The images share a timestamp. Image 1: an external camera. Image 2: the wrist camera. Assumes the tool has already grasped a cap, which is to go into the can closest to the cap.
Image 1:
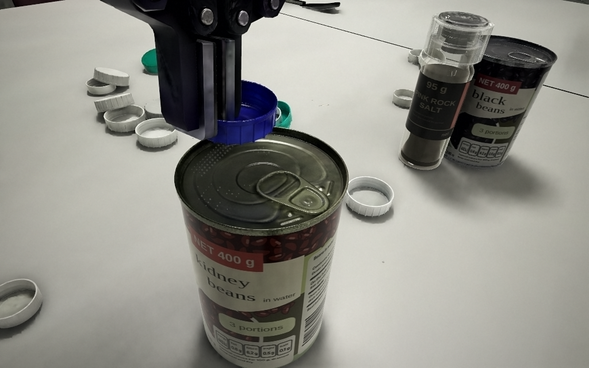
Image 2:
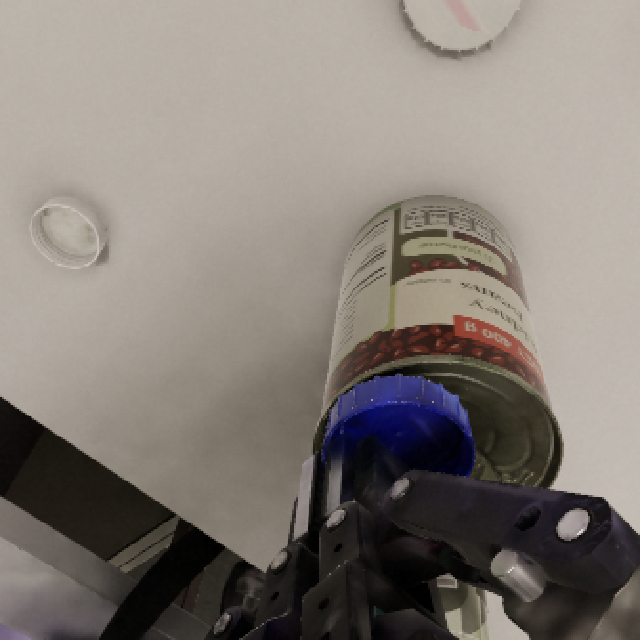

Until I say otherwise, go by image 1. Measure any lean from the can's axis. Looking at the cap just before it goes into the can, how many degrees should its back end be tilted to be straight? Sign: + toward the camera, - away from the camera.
-2°
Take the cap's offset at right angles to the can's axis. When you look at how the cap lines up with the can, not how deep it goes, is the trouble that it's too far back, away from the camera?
Yes
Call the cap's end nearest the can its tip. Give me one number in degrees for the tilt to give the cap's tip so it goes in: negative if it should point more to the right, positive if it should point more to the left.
-2°
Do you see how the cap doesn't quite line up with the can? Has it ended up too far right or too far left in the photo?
It's ended up too far left.
